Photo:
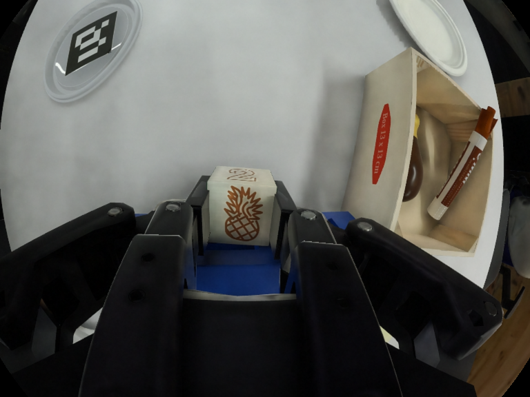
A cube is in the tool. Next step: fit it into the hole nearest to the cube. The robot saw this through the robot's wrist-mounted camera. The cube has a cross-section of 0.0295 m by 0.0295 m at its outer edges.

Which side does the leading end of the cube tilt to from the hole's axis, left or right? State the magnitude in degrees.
left, 4 degrees
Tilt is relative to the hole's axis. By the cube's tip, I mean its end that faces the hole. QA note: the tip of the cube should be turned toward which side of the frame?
Right
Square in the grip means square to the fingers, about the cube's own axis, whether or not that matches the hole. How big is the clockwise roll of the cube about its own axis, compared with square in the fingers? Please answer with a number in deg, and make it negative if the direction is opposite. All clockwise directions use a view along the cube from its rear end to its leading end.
+1
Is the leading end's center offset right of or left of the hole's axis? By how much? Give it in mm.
right, 5.9 mm
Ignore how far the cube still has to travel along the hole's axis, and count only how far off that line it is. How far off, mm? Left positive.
-5.9 mm
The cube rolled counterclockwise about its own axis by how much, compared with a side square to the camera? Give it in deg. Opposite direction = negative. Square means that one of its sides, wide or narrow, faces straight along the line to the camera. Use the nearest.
0
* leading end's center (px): (238, 229)
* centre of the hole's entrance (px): (227, 232)
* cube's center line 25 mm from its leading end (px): (242, 183)
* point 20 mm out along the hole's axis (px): (226, 197)
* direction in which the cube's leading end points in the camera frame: [-0.11, 0.93, 0.36]
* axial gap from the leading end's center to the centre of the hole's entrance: 1.7 mm
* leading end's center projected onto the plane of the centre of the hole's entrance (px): (239, 232)
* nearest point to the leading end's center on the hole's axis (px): (227, 229)
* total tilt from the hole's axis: 4 degrees
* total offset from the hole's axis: 5.9 mm
